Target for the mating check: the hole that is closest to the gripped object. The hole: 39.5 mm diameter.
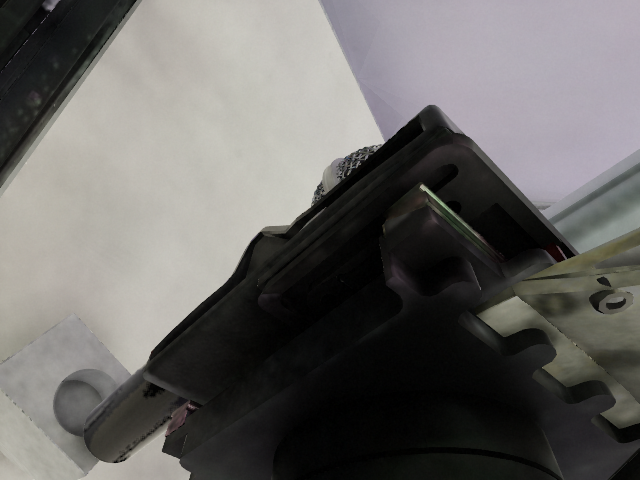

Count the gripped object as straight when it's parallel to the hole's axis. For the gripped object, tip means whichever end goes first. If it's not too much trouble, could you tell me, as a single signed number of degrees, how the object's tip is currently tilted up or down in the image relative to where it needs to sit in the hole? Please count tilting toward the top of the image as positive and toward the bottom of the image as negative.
-7°
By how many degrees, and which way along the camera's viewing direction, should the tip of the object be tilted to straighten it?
2° away from the camera
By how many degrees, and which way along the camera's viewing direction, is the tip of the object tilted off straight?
2° toward the camera
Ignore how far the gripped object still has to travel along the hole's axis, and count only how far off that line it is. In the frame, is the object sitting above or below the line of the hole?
Below
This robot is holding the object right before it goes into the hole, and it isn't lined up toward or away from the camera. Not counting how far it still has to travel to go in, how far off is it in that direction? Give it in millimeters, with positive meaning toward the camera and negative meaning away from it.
-3 mm
